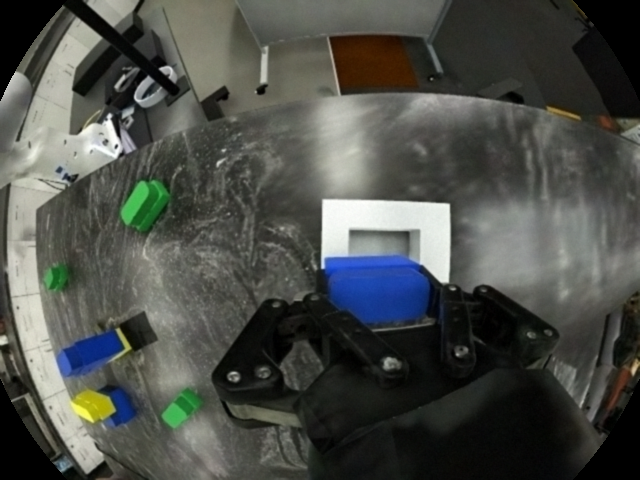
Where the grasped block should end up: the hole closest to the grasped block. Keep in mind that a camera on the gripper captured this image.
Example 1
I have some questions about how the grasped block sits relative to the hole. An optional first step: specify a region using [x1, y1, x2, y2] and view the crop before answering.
[260, 180, 460, 380]
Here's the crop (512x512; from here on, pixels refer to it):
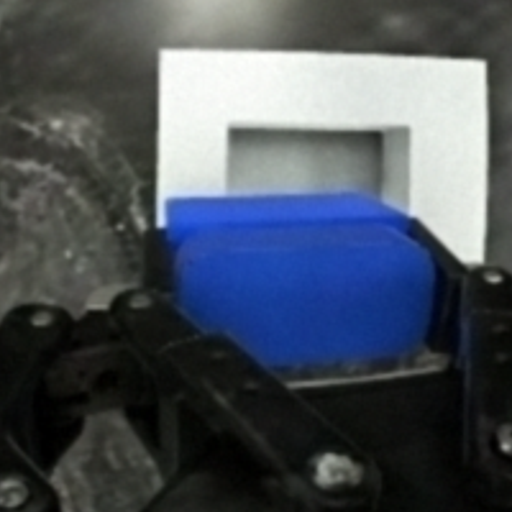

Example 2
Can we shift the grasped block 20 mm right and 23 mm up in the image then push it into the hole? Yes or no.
No. Tilt the grasped block's rear end 5° left and 7° up in the image, pivoting on its leading end. Twist it 2° clockwise, as seen from its rear end. Then make that move, and push it straight in.

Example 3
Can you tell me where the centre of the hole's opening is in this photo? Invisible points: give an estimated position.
(320, 171)

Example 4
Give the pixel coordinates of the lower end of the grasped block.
(266, 244)

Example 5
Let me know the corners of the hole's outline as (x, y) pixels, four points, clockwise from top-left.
(227, 121), (410, 125), (408, 219), (225, 217)

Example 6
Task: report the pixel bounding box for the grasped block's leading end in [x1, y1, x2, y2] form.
[164, 192, 364, 295]

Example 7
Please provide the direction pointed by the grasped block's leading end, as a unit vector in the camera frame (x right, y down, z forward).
[0.00, -0.10, 1.00]

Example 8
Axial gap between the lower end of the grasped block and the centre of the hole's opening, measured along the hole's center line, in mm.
Unclear from nearly end-on: probably 10 to 32 mm. A look from the side would settle it.

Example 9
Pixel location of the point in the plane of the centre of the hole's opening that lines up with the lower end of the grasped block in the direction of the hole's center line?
(262, 238)

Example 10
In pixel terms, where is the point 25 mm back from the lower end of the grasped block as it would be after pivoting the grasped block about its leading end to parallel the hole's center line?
(275, 256)

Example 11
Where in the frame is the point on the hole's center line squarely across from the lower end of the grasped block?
(330, 171)
